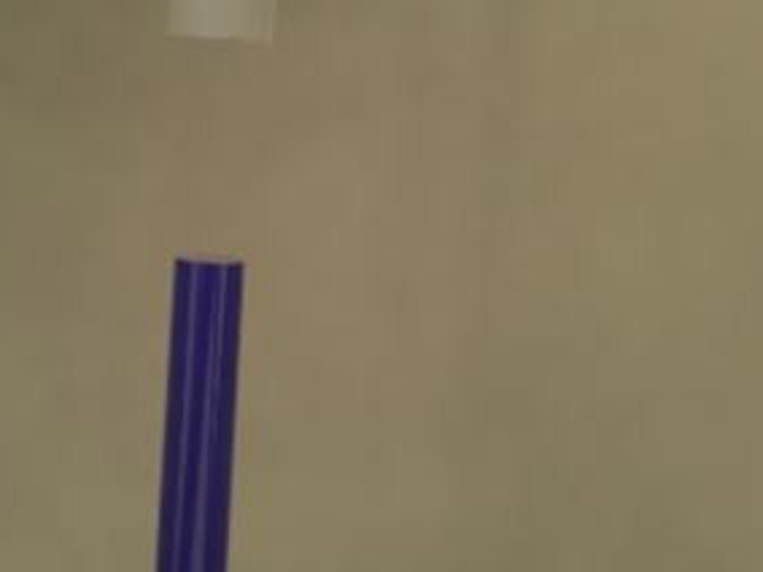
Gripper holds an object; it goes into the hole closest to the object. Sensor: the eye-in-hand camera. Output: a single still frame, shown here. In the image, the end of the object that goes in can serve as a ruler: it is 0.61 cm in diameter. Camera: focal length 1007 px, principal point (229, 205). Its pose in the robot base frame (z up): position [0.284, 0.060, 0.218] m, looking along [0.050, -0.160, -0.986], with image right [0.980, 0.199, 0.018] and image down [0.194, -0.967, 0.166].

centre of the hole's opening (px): (219, 38)
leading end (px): (209, 258)
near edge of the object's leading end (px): (209, 263)
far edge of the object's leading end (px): (209, 254)
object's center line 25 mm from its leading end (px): (192, 545)
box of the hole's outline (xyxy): [176, 35, 262, 40]
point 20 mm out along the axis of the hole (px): (206, 285)
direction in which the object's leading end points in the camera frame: [0.06, -1.00, -0.06]
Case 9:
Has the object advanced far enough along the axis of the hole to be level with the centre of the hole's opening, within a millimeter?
no
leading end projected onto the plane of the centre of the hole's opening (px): (221, 38)
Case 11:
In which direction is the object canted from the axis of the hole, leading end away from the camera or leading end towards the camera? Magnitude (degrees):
away, 5°
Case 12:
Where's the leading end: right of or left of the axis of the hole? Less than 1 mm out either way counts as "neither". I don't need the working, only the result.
neither
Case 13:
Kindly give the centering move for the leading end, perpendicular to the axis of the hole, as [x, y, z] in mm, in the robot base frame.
[-0.2, 0.0, 3.5]
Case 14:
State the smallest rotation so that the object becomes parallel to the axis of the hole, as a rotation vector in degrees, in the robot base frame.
[5, 1, 0]
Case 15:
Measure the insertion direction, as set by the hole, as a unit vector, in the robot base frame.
[-0.14, 0.99, -0.01]
